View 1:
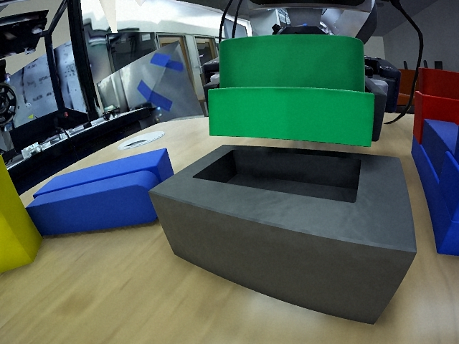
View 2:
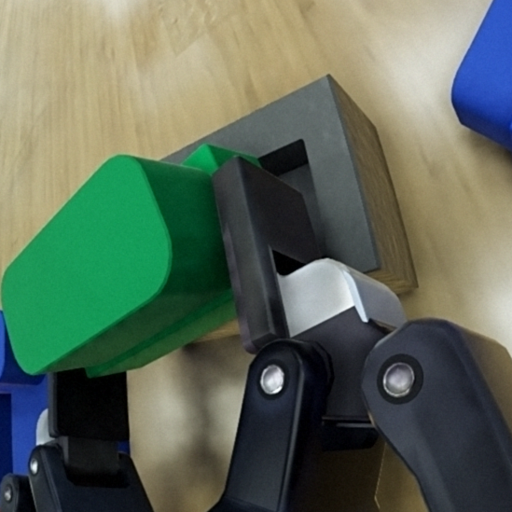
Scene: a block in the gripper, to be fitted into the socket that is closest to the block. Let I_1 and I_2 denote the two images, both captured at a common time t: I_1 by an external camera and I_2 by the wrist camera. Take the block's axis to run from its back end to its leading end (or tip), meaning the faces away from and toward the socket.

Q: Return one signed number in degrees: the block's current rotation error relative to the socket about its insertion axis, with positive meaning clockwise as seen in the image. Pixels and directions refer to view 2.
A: -13
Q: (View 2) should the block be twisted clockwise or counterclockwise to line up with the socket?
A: clockwise
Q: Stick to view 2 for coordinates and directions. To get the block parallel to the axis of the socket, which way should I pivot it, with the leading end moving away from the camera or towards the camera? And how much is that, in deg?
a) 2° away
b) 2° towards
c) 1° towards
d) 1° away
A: b
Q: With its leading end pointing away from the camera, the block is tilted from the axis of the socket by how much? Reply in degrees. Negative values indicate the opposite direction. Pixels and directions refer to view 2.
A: +2
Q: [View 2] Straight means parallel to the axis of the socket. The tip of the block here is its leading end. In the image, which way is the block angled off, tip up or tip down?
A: Tip up
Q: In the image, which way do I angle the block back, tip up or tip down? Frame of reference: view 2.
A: Tip down
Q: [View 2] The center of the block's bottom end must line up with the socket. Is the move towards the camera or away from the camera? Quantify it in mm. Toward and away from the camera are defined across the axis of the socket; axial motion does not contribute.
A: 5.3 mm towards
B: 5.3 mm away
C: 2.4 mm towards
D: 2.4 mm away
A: B
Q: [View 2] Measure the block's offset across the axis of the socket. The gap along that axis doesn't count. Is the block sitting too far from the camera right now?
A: No
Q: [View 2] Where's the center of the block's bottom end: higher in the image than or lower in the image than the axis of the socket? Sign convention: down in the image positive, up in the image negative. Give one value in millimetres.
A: +13.0
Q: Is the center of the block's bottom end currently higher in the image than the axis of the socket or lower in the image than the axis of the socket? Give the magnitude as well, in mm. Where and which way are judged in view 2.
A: 13.0 mm lower
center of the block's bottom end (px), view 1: [291, 134]
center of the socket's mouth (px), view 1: [277, 168]
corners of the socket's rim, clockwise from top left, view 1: [191, 177], [232, 149], [361, 159], [355, 203]
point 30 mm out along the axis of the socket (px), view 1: [268, 92]
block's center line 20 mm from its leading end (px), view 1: [291, 87]
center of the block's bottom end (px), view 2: [191, 274]
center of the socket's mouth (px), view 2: [214, 231]
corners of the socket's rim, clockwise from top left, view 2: [133, 214], [303, 137], [328, 254], [137, 309]
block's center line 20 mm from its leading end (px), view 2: [134, 277]
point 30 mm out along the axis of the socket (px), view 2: [138, 202]
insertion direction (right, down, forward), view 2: [0.67, 0.29, 0.69]
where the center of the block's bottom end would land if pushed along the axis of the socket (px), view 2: [214, 279]
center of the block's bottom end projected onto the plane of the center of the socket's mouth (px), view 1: [292, 155]
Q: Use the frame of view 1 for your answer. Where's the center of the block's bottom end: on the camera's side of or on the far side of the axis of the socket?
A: far side
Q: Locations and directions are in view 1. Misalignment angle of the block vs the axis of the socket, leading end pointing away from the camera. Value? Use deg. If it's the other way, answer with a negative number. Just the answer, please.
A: -9
